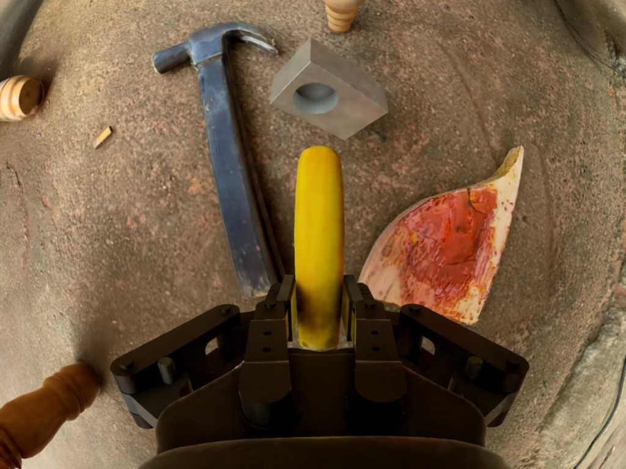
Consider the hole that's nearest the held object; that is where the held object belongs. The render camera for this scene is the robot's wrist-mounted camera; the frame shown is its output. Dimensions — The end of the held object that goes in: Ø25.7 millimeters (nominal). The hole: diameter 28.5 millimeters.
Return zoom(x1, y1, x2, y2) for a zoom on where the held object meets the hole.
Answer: zoom(170, 0, 510, 340)
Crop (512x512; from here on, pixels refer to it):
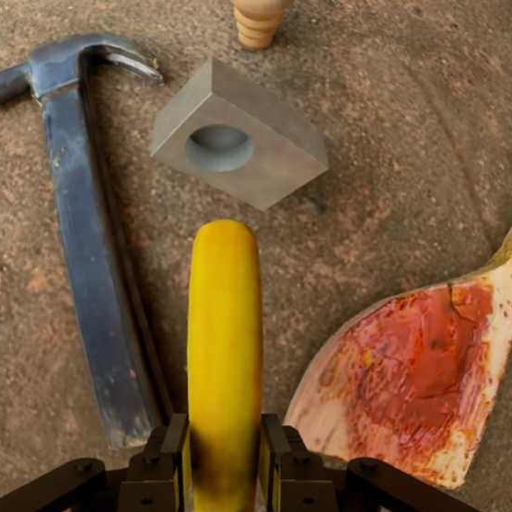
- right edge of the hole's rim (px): (253, 149)
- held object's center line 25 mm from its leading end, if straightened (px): (226, 281)

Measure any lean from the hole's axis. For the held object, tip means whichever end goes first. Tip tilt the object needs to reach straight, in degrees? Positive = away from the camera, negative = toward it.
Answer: +9.8°

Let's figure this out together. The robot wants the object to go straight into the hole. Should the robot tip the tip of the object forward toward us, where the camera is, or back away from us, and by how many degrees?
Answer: Back away from us, 9.8 degrees.
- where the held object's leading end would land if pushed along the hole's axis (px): (225, 166)
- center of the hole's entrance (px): (219, 149)
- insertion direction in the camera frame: [0.01, -0.95, 0.31]
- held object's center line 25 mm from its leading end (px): (225, 286)
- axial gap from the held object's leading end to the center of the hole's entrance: 3.26 cm
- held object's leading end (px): (225, 226)

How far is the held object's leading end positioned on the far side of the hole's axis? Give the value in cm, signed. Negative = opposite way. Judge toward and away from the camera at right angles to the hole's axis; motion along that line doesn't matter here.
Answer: 1.10
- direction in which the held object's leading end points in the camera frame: [0.01, -0.99, 0.14]

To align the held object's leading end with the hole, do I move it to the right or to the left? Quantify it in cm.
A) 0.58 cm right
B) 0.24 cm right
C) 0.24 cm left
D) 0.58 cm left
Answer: C

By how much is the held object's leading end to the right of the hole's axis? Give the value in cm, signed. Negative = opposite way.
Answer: 0.24
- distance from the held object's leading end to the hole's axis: 1.13 cm
